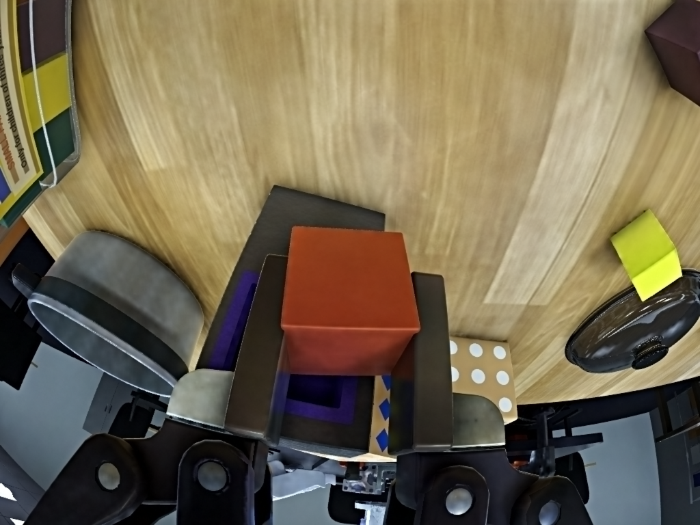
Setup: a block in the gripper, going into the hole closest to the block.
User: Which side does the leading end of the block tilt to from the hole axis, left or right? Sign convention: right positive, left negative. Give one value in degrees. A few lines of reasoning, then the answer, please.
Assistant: Leading end at [339, 330]
20 mm back along its center line: [347, 287]
If it were straight, that would be at [360, 288]
The difference has a component of 12.4 px left
At about 4.7 px/mm, that's 12.4 / 4.7 = 2.6 mm
Its rear end leans asin(2.6 / 20) = 7° that way, so its leading end points right
Answer: 7
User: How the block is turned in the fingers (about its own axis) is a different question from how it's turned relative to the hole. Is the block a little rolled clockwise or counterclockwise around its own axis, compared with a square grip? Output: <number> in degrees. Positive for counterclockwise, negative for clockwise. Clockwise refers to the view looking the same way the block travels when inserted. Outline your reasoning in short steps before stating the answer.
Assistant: Across its leading end, its midline runs from [291, 328] to [386, 331]
Square in the fingers, that would run from [291, 324] to [386, 336]
So it's rolled about 6° counterclockwise
Answer: 6
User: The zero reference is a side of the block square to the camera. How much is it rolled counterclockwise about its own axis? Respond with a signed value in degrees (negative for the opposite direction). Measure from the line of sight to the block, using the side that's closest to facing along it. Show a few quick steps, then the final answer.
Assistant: Across its leading end, its midline runs from [291, 328] to [386, 331]
Square to the camera, that would run from [292, 321] to [386, 339]
So it's rolled about 10° counterclockwise
Answer: 10
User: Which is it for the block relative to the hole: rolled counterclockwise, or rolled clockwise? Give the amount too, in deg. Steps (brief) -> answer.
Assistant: Across its leading end, its midline runs from [291, 328] to [386, 331]
Matched to the hole, that would run from [292, 322] to [386, 337]
So it's rolled about 8° counterclockwise
Answer: counterclockwise, 8°
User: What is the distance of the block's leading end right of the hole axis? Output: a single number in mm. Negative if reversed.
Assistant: 10.8
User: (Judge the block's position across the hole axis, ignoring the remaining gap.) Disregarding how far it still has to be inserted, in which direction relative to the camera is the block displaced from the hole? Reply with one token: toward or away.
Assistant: away
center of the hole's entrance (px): [291, 342]
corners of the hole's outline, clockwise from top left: [251, 282], [353, 307], [339, 409], [218, 380]
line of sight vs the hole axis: 25°
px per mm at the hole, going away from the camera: 3.5
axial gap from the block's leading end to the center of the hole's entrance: 2.4 mm
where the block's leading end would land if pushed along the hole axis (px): [337, 334]
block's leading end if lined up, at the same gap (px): [291, 338]
